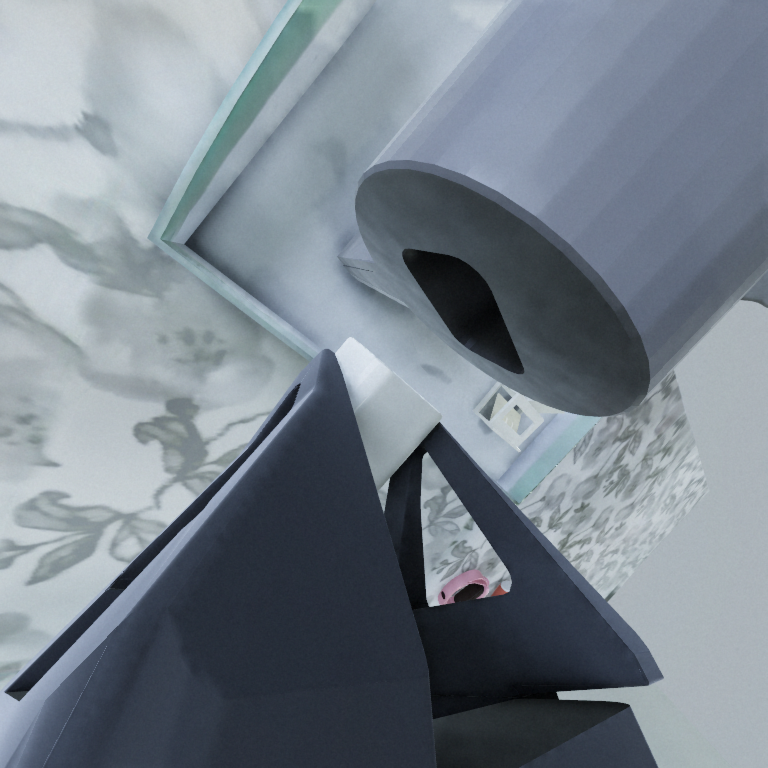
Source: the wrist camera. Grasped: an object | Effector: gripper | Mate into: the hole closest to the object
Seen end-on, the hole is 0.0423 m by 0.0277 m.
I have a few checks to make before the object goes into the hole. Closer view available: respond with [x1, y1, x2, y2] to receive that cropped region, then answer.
[330, 180, 600, 450]
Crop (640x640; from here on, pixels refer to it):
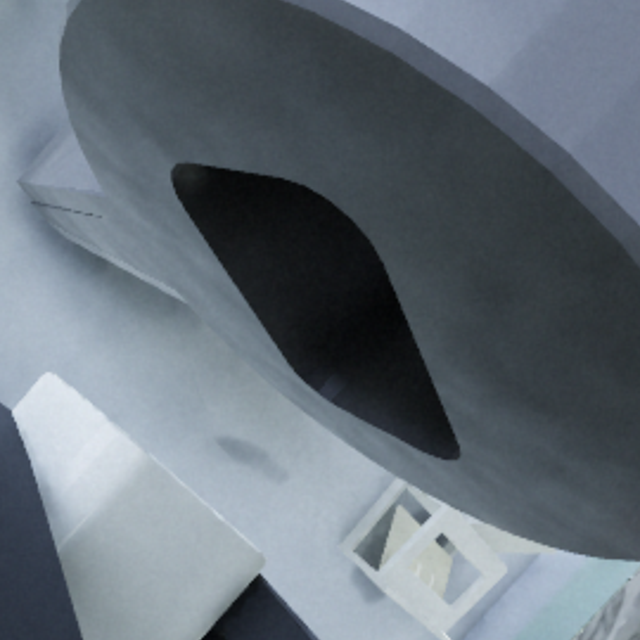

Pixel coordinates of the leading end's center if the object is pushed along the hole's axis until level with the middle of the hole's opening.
[266, 351]

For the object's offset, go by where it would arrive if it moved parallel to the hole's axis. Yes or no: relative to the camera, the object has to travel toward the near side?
Yes

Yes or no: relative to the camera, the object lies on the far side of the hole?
Yes

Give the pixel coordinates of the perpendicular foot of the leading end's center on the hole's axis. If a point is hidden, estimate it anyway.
[182, 482]

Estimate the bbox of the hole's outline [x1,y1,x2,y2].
[171, 162, 459, 460]

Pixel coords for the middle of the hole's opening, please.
[320, 326]

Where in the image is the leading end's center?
[163, 467]

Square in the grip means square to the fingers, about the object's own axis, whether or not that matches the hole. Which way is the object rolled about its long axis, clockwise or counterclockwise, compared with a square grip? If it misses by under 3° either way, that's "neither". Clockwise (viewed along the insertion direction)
Clockwise

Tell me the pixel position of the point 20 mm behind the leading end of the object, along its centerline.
[75, 569]

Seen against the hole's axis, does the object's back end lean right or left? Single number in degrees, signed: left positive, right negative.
-1

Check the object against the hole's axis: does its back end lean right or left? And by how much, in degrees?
Right, 1°

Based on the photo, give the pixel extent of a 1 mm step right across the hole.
9.2

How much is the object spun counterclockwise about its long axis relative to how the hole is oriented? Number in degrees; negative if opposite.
3

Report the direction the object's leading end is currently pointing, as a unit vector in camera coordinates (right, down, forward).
[0.65, -0.76, -0.04]
